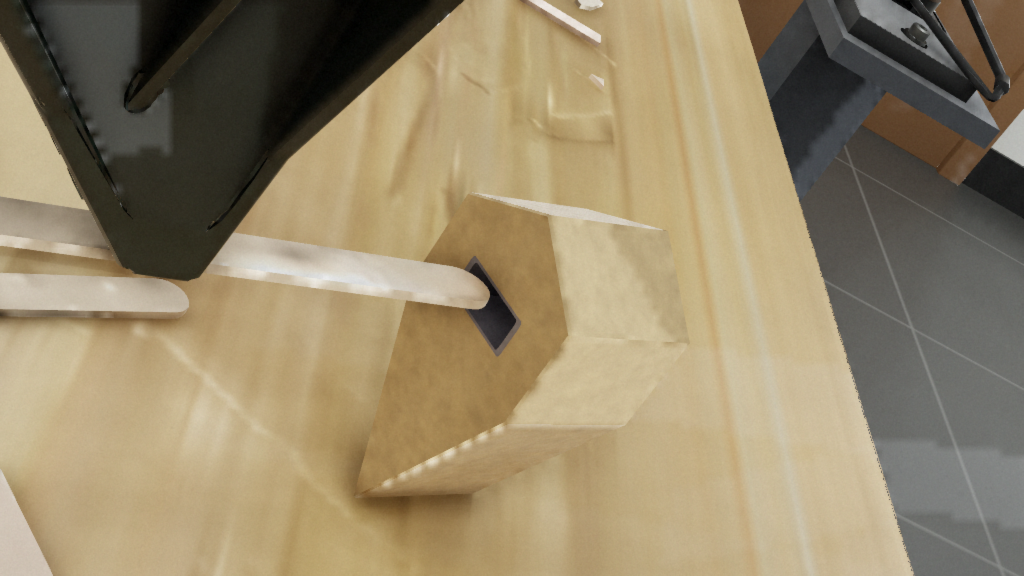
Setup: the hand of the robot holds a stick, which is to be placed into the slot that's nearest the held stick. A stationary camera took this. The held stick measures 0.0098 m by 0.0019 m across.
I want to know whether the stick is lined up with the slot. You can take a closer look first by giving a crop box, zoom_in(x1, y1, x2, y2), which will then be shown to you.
zoom_in(280, 140, 600, 460)
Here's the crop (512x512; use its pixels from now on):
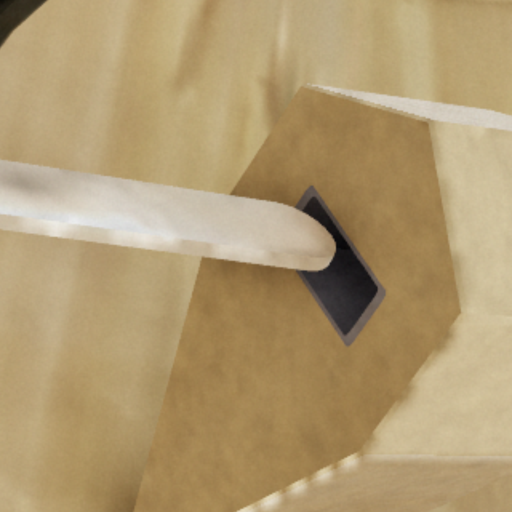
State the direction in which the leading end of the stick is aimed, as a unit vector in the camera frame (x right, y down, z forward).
[0.77, 0.12, 0.62]
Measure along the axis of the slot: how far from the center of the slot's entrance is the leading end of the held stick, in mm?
3 mm
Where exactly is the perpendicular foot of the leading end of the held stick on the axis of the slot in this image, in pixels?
[308, 263]
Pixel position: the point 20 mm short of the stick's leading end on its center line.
[172, 218]
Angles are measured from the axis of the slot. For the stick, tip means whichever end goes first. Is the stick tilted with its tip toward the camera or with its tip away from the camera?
It's tilted 5° with its tip toward the camera.
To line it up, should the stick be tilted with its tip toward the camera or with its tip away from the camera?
Tilt it 5° with its tip away from the camera.
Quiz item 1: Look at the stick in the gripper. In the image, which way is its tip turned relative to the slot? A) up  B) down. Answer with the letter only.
B
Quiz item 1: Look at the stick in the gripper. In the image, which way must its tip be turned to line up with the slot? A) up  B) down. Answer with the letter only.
A
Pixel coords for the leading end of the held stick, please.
[327, 241]
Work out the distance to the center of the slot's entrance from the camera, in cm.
26.9 cm
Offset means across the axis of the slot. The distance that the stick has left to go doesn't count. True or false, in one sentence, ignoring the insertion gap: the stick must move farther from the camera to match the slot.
True, it must move farther from the camera.
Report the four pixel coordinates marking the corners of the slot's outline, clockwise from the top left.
[313, 193], [379, 289], [345, 337], [281, 241]
